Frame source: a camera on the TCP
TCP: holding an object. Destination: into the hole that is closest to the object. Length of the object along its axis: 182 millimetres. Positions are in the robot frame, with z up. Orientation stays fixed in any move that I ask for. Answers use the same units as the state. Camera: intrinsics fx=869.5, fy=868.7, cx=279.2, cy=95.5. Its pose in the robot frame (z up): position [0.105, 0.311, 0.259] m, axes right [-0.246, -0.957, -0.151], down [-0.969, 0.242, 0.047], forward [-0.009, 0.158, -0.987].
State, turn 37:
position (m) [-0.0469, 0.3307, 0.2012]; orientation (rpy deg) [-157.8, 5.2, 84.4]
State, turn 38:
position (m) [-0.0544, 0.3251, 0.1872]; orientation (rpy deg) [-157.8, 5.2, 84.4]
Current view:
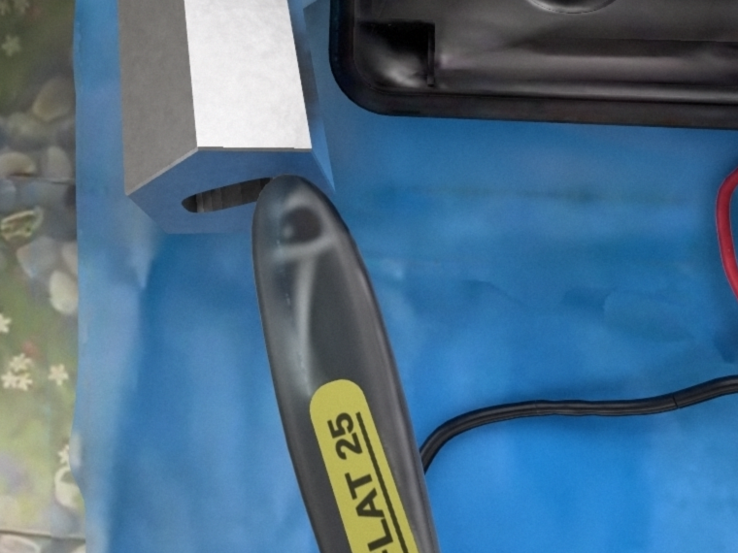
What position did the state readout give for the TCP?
[-0.0544, 0.3251, 0.1872]
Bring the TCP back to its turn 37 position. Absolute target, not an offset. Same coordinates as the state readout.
[-0.0469, 0.3307, 0.2012]
